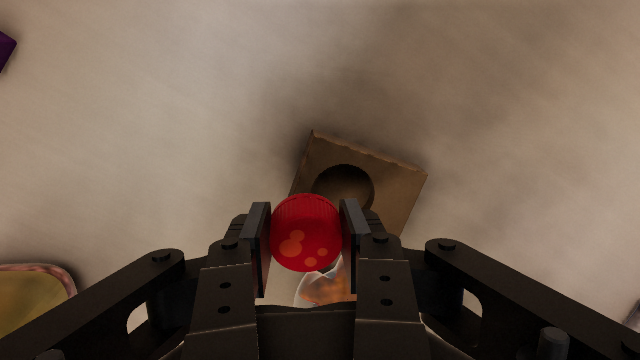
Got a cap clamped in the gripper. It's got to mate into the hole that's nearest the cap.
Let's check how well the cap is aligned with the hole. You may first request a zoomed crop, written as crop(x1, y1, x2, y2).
crop(190, 100, 410, 320)
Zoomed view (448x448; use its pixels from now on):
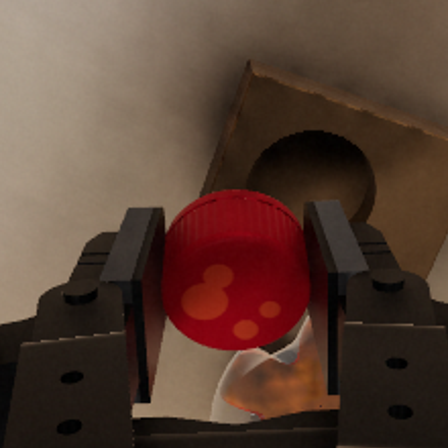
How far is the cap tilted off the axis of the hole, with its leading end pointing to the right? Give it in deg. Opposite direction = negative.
3.3
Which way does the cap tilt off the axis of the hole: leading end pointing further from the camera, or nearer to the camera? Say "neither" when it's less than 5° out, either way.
nearer
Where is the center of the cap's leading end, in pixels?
[235, 249]
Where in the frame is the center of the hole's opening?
[310, 194]
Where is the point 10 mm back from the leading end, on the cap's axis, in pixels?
[236, 279]
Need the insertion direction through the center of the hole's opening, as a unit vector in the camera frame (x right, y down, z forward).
[-0.08, -0.32, 0.95]
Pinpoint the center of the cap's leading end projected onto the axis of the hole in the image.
[330, 244]
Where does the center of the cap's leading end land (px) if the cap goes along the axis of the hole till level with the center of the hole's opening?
[229, 197]
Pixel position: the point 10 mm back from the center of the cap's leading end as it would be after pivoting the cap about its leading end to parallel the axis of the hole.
[237, 270]
